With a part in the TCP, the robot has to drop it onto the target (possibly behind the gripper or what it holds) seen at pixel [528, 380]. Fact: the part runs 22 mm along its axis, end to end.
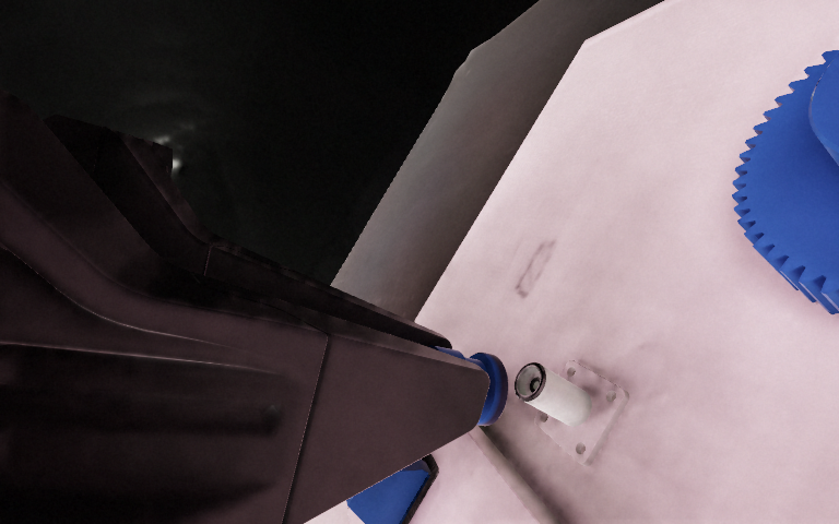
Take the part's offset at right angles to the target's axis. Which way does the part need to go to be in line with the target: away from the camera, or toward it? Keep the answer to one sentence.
It needs to go toward the camera.
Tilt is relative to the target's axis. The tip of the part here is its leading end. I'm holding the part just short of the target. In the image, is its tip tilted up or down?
Up
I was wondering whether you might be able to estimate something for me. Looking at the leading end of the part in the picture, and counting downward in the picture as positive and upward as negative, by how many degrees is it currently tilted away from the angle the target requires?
-15°
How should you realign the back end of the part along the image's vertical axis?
Tilt it up
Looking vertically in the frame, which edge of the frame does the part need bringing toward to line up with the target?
The top edge
